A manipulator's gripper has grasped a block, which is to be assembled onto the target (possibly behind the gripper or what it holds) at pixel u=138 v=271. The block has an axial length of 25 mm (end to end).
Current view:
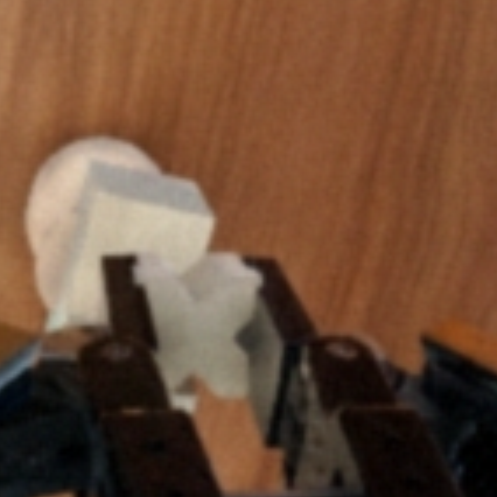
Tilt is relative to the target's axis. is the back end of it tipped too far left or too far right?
right

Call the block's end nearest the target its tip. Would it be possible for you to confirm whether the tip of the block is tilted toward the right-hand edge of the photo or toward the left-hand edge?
It is tilted toward the left-hand edge.

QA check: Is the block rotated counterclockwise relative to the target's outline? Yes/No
Yes

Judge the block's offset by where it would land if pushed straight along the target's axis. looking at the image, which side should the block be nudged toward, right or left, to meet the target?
left

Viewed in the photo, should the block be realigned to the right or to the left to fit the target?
Left

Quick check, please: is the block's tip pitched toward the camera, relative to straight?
No
